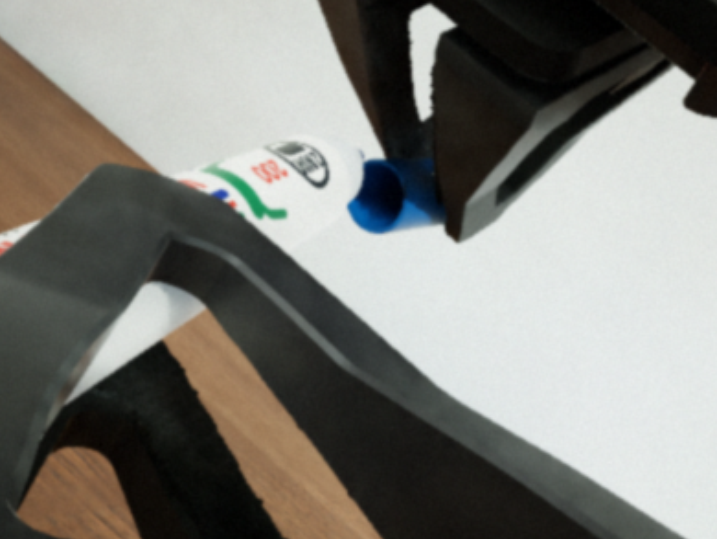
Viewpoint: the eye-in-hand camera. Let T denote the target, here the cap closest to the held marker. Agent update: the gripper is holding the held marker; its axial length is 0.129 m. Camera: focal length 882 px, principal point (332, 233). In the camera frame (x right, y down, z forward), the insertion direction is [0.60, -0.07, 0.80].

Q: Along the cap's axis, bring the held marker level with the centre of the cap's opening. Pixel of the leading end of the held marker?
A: (396, 155)
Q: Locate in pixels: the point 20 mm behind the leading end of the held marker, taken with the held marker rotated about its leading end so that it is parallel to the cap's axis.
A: (291, 156)
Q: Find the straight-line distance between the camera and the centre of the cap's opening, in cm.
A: 18.0 cm
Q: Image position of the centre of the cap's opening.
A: (375, 196)
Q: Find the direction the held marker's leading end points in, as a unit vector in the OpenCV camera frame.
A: [0.34, -0.23, 0.91]
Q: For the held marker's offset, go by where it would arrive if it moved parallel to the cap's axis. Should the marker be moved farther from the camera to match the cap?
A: Yes
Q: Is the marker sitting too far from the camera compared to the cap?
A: No
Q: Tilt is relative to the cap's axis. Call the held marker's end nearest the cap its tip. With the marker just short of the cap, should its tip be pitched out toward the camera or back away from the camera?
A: Out toward the camera
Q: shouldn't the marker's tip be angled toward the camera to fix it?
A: yes
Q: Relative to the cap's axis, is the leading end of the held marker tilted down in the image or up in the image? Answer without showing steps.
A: up
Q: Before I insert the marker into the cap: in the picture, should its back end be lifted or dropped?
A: Lifted
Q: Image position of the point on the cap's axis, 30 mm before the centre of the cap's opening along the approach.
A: (280, 203)
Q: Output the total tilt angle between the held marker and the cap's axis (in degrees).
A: 19
